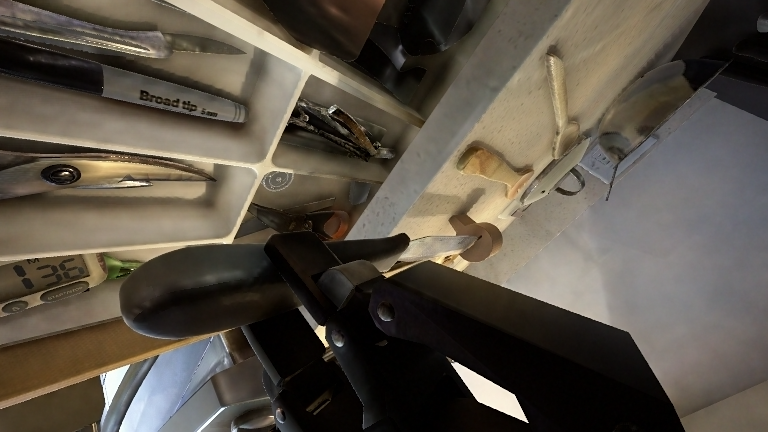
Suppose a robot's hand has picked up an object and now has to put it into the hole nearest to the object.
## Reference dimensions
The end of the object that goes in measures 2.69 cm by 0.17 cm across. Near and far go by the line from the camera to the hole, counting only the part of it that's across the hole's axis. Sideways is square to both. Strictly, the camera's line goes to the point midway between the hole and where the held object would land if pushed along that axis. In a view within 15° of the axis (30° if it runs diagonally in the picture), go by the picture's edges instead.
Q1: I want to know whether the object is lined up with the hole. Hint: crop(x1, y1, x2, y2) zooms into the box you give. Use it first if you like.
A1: crop(430, 200, 530, 300)
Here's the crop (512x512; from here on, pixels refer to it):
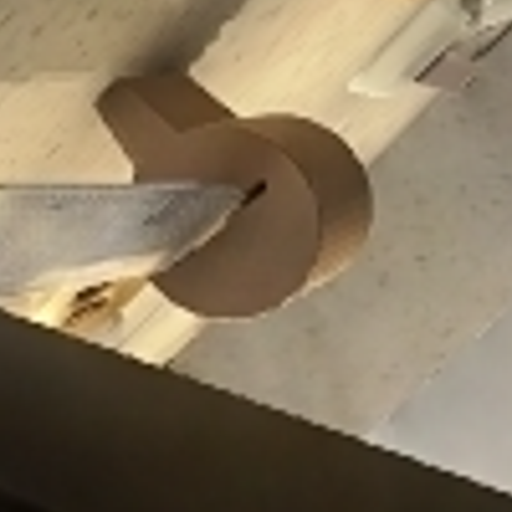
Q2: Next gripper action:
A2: Swing the object's back end 3° toward the bottom of the picture, pivoting on its leading end. Twist it 6° clockwise, as seen from its back end. Then push it straight in.
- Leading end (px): (212, 225)
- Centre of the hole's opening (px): (218, 222)
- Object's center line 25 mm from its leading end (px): (170, 233)
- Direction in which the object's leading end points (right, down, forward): [0.60, 0.01, 0.80]
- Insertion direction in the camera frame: [0.59, -0.03, 0.81]
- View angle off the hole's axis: 19°
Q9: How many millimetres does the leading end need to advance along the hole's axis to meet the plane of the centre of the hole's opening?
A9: Hard to tell at this size: probably 0 to 30 mm. A closer look would help.
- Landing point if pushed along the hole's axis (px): (217, 223)
